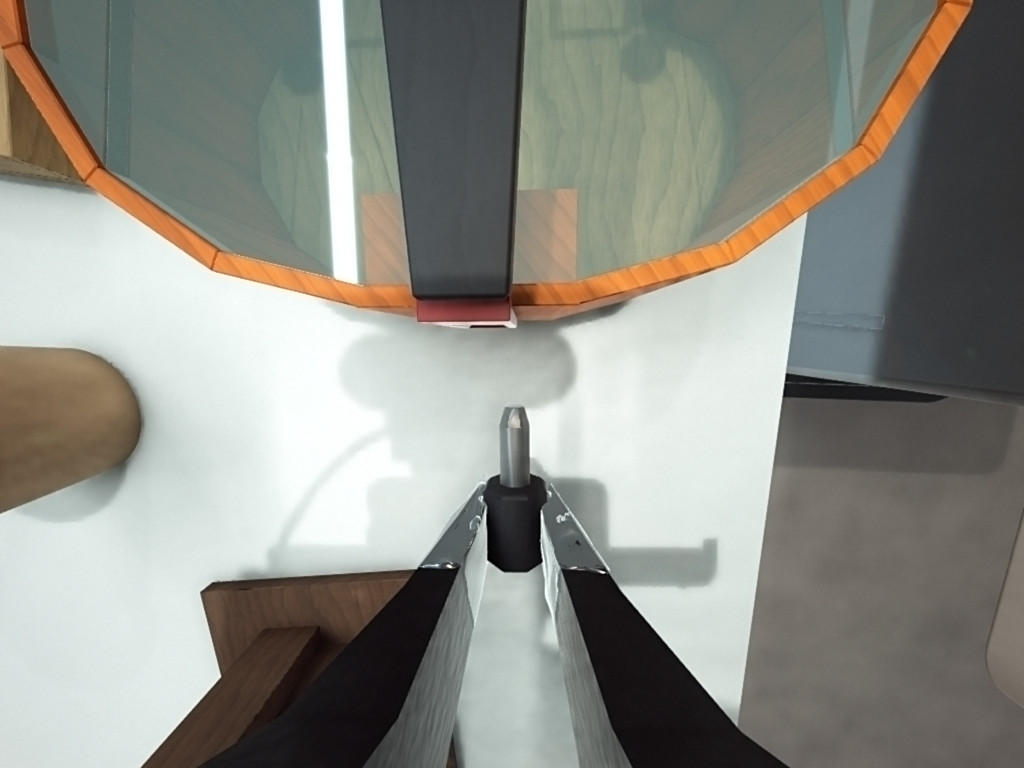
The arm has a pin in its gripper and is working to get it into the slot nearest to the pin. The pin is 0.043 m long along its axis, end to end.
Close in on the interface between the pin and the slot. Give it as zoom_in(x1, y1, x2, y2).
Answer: zoom_in(370, 260, 600, 490)
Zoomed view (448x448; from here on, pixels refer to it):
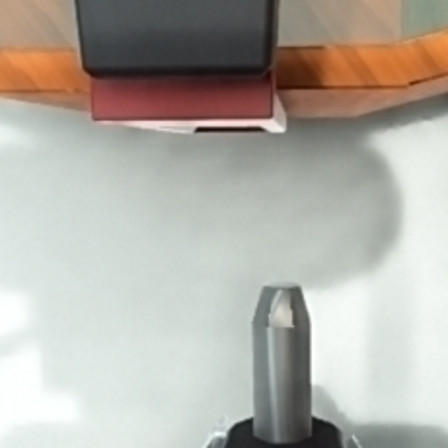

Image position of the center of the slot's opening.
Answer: (220, 128)

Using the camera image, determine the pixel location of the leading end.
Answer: (281, 284)

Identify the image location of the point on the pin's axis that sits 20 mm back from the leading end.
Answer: (283, 424)

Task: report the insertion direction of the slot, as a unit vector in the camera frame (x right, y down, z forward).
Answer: [-0.02, -0.99, -0.15]

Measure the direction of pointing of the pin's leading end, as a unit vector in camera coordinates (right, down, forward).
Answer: [-0.01, -0.99, -0.12]

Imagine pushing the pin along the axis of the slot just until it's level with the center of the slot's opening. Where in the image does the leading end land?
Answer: (278, 128)

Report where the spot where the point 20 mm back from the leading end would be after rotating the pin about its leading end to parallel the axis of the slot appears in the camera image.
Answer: (283, 422)

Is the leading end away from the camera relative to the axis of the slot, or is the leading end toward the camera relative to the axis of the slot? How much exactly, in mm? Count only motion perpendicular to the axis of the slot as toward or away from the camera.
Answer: Unclear from this view: somewhere between 15 mm toward and 5 mm away. A closer look or another angle would help.

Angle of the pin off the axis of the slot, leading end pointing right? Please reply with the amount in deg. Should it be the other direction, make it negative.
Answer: 0

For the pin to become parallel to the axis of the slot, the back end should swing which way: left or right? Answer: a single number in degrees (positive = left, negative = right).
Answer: 0

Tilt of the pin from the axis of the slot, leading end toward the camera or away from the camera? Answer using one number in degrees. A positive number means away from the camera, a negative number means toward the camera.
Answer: 2

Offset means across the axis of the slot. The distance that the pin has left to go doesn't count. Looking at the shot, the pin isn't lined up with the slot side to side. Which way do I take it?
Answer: Left

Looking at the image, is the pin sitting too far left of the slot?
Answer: No
